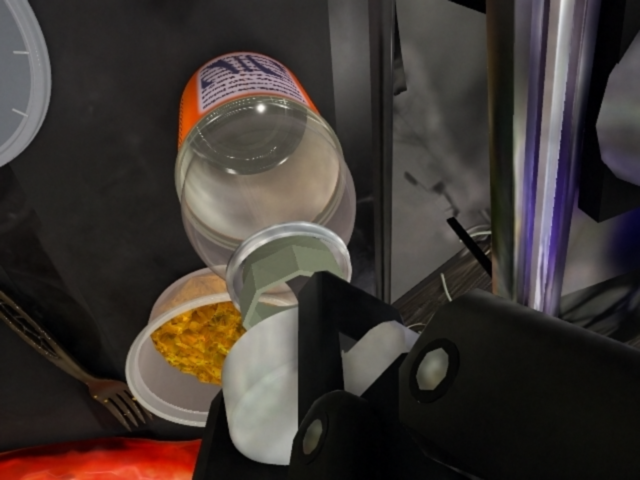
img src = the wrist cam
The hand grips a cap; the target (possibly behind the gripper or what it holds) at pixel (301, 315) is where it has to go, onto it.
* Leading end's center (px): (300,362)
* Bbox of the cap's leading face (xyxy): [220, 303, 373, 413]
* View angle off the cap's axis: 52°
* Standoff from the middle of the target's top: 0.015 m
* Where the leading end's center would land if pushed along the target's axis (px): (288,313)
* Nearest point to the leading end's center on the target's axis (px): (314,364)
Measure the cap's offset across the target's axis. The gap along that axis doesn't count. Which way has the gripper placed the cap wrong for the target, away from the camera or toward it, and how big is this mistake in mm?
Toward the camera, 2 mm.
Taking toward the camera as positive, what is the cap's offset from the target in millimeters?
2 mm
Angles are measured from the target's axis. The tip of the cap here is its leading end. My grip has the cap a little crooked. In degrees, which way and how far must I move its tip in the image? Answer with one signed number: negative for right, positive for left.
-4°
